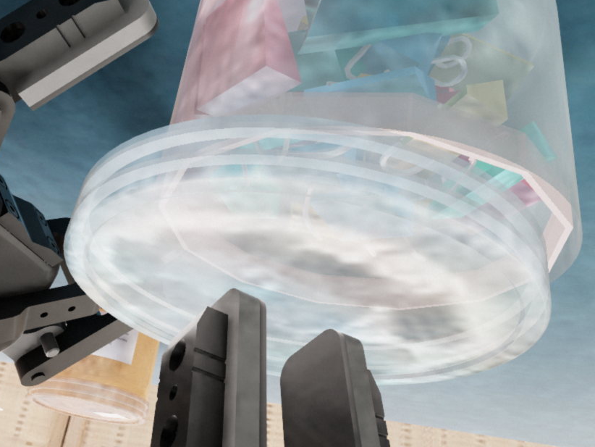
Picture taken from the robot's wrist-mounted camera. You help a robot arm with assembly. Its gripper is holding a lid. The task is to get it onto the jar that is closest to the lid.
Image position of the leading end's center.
(298, 257)
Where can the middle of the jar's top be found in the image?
(351, 239)
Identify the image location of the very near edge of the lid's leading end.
(302, 116)
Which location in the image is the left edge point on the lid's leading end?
(86, 231)
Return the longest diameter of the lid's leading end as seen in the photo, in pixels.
469
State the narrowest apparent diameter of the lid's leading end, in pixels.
219
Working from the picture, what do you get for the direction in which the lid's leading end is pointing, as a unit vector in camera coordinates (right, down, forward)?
[0.18, -0.83, 0.53]
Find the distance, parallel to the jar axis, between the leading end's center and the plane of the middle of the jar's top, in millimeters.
8.9 mm
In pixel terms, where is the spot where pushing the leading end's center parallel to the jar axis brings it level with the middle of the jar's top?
(302, 222)
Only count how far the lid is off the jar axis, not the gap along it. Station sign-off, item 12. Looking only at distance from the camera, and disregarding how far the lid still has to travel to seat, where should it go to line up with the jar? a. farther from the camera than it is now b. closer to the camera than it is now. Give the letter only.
a
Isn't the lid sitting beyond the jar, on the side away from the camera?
No
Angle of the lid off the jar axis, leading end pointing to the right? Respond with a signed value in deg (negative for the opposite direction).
1
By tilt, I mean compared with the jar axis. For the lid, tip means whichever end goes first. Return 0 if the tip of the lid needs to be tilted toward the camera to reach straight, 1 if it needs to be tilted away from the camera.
0
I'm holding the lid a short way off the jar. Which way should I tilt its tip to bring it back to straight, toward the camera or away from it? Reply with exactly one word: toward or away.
toward
